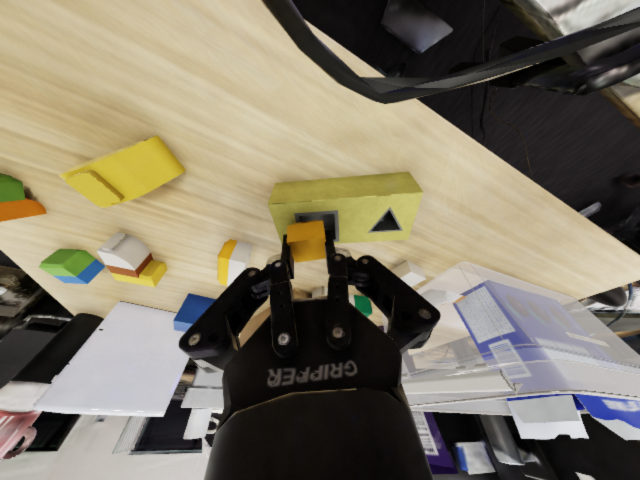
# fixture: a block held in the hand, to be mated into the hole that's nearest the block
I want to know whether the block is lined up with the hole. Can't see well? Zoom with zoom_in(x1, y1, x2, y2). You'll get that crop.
zoom_in(250, 180, 370, 300)
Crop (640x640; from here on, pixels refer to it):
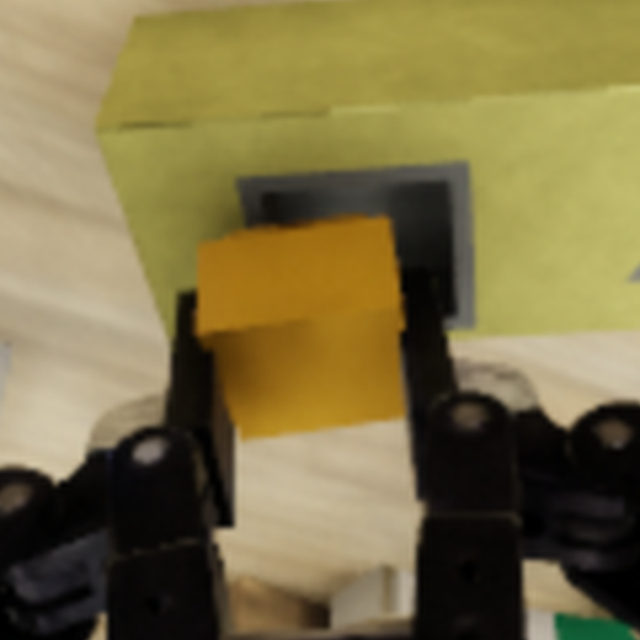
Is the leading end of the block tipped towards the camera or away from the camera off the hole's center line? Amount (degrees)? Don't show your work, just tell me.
towards, 5.8°
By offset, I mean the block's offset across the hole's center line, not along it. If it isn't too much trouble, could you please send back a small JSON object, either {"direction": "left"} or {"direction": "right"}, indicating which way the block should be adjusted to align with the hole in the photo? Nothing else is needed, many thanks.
{"direction": "right"}
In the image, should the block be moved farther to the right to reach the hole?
Yes
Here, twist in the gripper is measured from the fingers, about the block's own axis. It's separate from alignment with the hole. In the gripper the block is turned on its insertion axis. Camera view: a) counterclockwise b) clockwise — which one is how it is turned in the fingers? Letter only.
a
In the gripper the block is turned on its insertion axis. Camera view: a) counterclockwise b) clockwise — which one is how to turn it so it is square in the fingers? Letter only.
b
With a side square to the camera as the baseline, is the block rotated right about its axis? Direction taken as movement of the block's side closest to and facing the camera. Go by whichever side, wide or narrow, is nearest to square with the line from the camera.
no
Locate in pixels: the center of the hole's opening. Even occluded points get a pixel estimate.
(364, 258)
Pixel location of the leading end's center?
(308, 271)
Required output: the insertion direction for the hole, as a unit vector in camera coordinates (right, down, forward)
[0.02, -0.71, 0.71]
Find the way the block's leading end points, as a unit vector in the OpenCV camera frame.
[-0.09, -0.78, 0.62]
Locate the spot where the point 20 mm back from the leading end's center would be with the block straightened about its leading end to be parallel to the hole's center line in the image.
(300, 352)
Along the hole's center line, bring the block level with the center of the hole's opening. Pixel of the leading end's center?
(309, 260)
